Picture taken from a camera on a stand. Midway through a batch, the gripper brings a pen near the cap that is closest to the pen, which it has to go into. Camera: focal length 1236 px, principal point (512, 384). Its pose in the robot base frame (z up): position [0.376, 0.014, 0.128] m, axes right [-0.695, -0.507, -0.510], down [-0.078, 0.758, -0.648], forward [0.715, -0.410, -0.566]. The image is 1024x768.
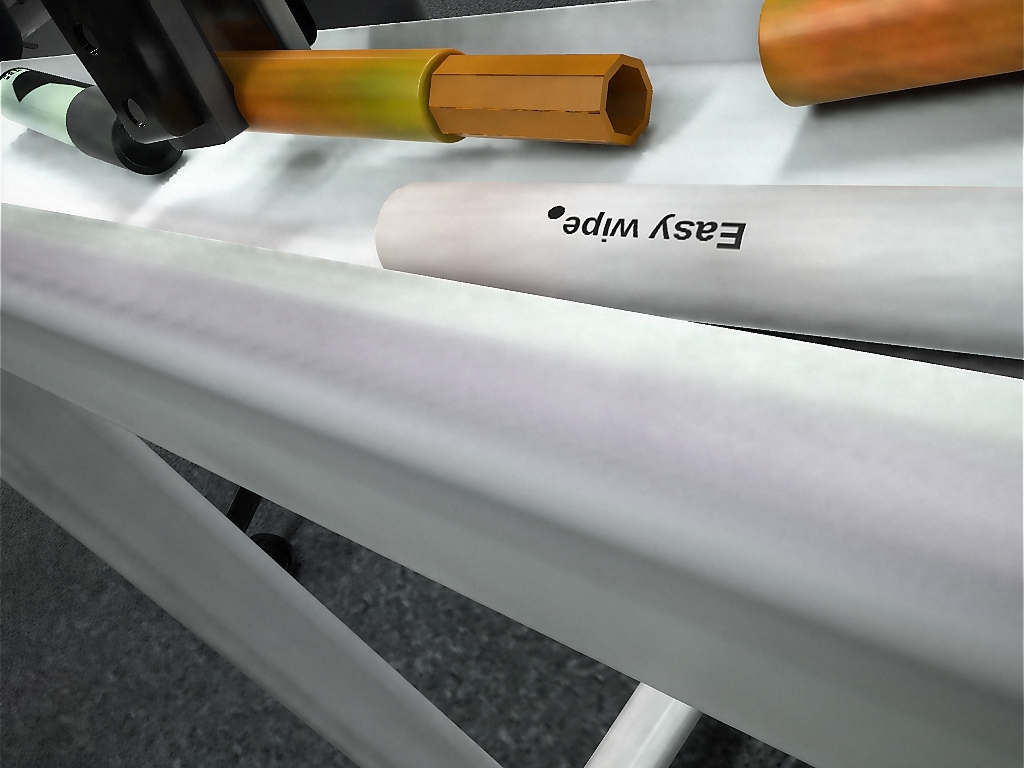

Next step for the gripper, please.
Swing the pen's tail end 9° toward the bottom of the picture, pivoting on its leading end. Shift the pen 3 mm toward the top of the picture and 2 mm away from the viewer. Then slide it straight in.
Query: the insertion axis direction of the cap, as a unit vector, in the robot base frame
[-1.00, -0.07, 0.00]
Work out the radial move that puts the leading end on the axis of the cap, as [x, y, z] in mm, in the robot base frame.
[0.3, -3.4, 1.8]
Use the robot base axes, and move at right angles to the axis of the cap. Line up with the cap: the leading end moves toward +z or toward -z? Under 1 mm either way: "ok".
+z
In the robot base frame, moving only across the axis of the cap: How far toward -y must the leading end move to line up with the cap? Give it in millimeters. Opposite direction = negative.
+3
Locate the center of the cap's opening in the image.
(788, 46)
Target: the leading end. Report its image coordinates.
(626, 100)
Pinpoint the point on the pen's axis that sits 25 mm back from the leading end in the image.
(503, 97)
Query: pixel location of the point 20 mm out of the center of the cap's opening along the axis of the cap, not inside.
(668, 69)
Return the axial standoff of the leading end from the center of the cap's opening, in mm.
27
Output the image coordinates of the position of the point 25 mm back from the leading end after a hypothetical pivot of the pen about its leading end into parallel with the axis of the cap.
(506, 121)
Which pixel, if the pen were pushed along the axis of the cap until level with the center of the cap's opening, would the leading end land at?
(785, 73)
